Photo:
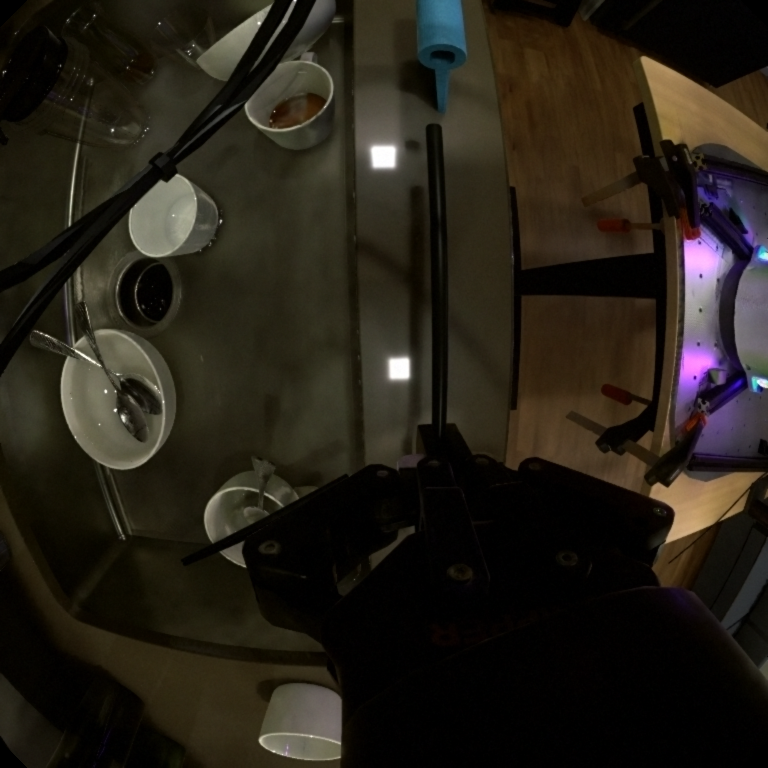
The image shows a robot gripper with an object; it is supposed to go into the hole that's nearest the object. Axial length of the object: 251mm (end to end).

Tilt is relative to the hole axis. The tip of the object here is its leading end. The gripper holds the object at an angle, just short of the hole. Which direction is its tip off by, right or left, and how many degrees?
Left, 2 degrees
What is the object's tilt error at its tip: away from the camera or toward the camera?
The tip is off by 6° away from the camera.
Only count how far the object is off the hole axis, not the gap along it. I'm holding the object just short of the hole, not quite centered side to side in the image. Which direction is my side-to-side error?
Leftward.
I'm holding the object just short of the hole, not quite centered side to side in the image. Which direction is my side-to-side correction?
Rightward.
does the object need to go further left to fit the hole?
no
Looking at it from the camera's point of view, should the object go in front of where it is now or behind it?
front
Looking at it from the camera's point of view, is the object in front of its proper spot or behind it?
behind
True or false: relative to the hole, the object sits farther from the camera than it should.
True
